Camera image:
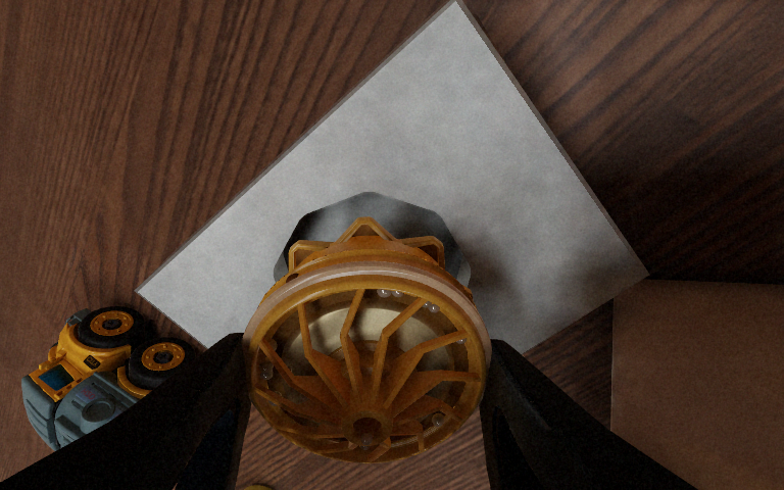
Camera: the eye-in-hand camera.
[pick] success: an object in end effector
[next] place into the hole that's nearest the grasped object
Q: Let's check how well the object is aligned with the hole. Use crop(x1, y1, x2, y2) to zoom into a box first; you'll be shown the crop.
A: crop(180, 90, 570, 480)
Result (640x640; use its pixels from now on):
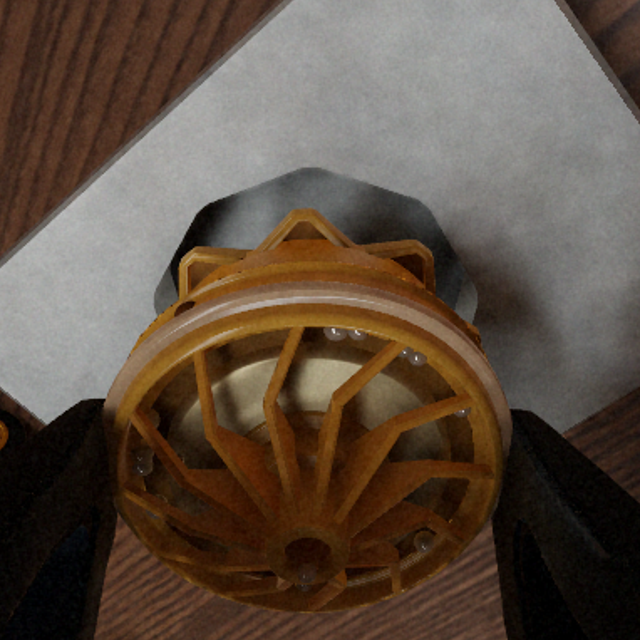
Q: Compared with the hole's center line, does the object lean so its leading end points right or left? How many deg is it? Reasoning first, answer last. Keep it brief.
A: Leading end at (310, 361)
30 mm back along its center line: (304, 513)
If it were straight, that would be at (301, 504)
The difference has a component of 3.6 px right
At about 8.72 px/mm, that's 3.6 / 8.72 = 0.4 mm
Its rear end leans asin(0.4 / 30) = 1° that way, so its leading end points left
Answer: left, 1 degree
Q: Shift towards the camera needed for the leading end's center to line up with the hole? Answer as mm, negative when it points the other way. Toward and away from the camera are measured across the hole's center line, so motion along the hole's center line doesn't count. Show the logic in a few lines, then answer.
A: Leading end at (310, 361), hole at (316, 322)
Gap along the axis ≈ 7.9 mm
Pushed straight in, it lands at (312, 334)
Its miss has a component of 12.6 px farther from the camera
Scale that way ≈ 5.4 px/mm
Offset = 12.6 / 5.4 = 2.3 mm
Answer: 2.3
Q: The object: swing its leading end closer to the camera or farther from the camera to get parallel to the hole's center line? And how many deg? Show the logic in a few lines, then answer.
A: If it were straight, the object would be seen about 33° from end-on
It's seen about 35° from end-on
Its rear end leans 35 - 33 = 2° farther from the camera, so its leading end points closer to the camera
Answer: farther, 2 degrees
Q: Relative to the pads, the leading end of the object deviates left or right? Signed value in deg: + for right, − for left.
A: 0
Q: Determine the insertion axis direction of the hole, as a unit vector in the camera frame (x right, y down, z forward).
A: [-0.01, -0.41, 0.91]
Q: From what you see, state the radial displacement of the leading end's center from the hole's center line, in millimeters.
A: 2.4 mm
